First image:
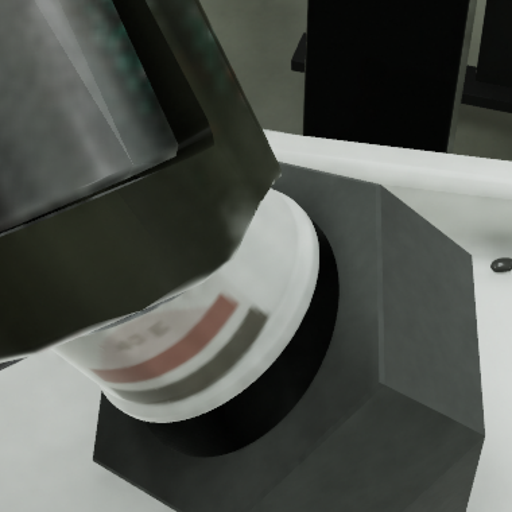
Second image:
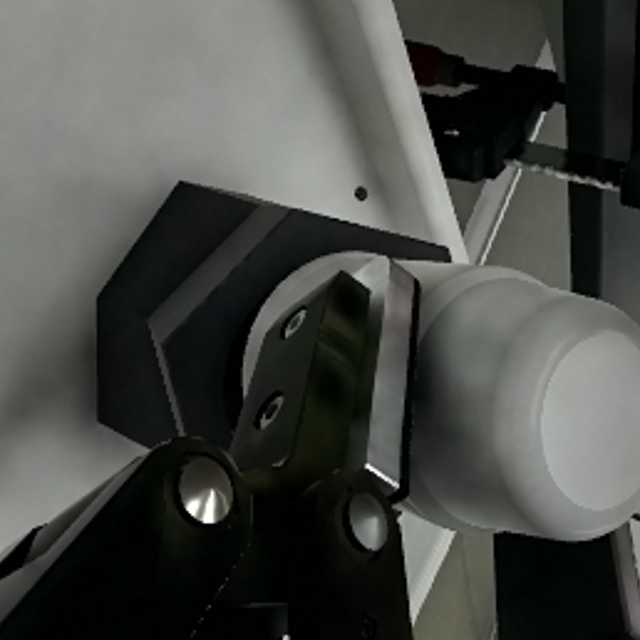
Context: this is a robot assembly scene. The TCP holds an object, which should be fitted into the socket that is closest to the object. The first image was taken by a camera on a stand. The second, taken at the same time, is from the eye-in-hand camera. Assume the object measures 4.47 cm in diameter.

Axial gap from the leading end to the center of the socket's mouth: 4 mm
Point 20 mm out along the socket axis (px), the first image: (147, 283)
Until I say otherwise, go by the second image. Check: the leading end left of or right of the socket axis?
Right
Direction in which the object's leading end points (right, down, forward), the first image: [0.45, 0.59, 0.67]
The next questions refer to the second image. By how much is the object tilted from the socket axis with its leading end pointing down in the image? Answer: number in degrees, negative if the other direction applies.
5
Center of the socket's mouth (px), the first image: (231, 324)
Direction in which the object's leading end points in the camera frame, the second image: [-0.54, 0.12, 0.83]
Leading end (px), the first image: (211, 303)
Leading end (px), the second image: (349, 365)
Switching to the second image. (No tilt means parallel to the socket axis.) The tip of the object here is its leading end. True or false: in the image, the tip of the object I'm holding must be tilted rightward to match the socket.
True
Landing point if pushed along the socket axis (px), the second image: (343, 361)
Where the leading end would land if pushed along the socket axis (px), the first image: (226, 311)
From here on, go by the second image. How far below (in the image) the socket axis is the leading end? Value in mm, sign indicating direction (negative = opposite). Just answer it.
-3
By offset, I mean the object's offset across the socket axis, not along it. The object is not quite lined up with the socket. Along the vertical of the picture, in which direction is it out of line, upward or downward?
Upward
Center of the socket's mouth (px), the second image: (338, 376)
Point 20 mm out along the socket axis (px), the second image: (370, 400)
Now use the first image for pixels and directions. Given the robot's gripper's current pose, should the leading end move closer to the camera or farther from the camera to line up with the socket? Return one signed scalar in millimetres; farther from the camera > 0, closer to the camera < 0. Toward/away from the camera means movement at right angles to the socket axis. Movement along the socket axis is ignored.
-3
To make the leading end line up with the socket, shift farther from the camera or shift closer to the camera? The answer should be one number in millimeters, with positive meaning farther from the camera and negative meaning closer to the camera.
-3
